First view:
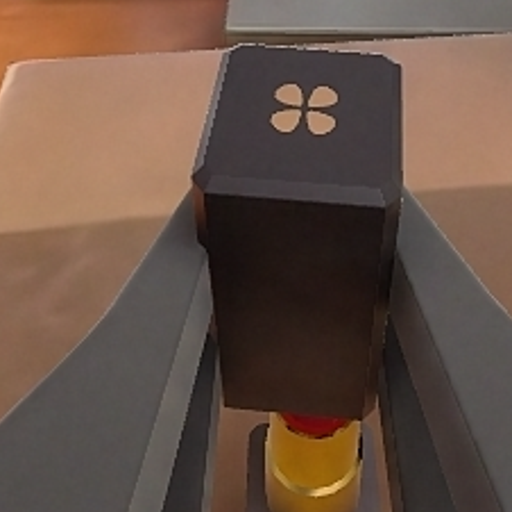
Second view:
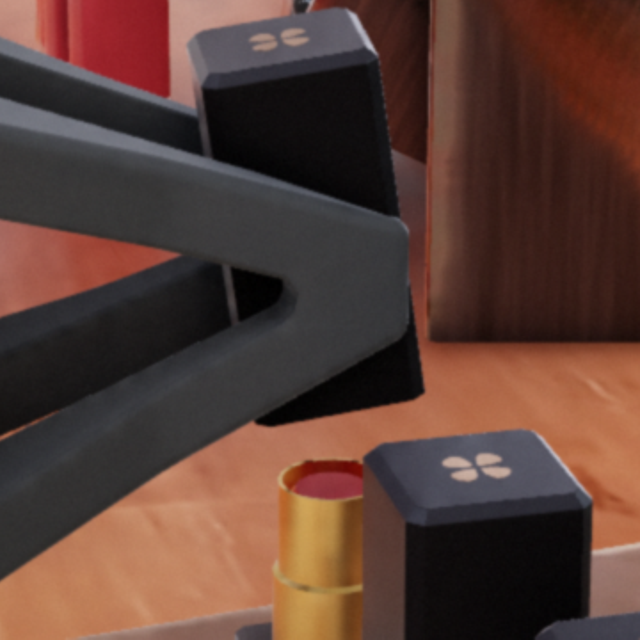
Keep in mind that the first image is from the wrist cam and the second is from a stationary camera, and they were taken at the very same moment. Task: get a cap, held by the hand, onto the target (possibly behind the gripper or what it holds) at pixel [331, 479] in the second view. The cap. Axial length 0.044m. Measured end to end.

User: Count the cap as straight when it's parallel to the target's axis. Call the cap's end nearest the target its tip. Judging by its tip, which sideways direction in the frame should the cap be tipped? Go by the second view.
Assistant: Left

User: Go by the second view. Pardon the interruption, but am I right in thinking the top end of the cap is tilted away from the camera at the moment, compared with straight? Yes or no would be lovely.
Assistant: No

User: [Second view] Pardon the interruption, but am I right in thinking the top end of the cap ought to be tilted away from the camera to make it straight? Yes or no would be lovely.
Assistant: Yes

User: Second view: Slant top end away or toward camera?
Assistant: away

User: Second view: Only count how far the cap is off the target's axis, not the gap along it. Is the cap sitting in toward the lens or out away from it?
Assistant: out

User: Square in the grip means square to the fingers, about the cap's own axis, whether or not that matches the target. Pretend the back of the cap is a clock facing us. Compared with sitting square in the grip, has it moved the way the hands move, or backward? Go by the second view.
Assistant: It has moved the way the hands move, 7.1°.

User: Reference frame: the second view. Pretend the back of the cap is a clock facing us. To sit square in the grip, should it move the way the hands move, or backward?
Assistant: It should move backward, 7.1°.

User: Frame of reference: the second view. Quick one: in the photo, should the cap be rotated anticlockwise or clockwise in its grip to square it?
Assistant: It should be rotated anticlockwise in its grip.
